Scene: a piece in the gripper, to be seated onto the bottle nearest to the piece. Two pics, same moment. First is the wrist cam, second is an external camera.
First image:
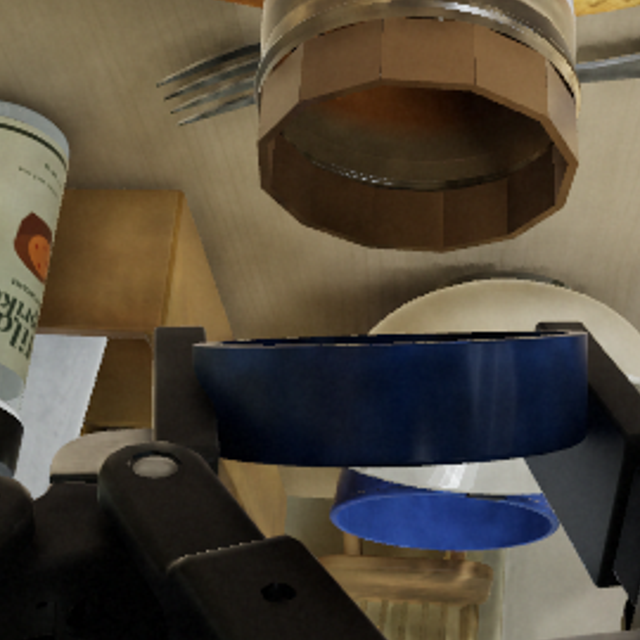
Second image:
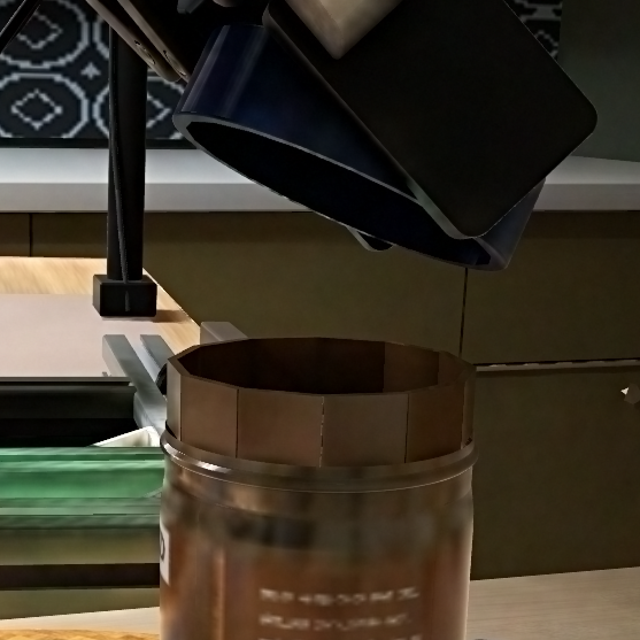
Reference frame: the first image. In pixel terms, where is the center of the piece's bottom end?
(389, 338)
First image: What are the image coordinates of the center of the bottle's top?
(415, 177)
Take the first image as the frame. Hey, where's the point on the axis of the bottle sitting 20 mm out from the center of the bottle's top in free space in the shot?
(410, 310)
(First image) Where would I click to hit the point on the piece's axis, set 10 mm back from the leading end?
(391, 416)
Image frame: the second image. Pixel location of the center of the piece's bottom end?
(336, 196)
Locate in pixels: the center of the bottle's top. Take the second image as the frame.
(321, 360)
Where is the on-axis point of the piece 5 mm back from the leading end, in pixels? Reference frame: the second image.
(351, 163)
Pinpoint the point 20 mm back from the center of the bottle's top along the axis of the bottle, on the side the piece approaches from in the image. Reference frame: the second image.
(328, 222)
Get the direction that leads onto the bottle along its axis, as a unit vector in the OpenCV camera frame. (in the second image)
[-0.02, 0.97, 0.25]
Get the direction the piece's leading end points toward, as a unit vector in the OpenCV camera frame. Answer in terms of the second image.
[-0.41, 0.91, 0.06]
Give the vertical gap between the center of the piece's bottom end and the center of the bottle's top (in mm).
23.9
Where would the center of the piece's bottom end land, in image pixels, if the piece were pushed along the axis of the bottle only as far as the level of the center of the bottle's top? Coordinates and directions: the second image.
(328, 364)
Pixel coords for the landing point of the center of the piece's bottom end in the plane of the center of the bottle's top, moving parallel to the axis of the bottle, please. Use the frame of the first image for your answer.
(397, 177)
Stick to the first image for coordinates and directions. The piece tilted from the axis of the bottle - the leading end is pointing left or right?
left
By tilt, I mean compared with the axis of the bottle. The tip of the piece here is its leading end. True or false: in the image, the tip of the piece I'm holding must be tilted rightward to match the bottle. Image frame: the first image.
True
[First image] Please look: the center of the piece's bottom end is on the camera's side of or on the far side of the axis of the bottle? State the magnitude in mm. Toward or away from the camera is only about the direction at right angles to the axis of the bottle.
0.3 mm to the far side
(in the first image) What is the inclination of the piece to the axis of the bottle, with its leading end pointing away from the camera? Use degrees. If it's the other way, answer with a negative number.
-25
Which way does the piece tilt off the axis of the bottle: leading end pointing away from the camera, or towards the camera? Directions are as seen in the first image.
towards
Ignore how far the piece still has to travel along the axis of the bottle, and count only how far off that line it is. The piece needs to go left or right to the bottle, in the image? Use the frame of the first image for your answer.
Right
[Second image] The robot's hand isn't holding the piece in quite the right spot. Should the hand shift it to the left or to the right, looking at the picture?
It should shift it to the left.
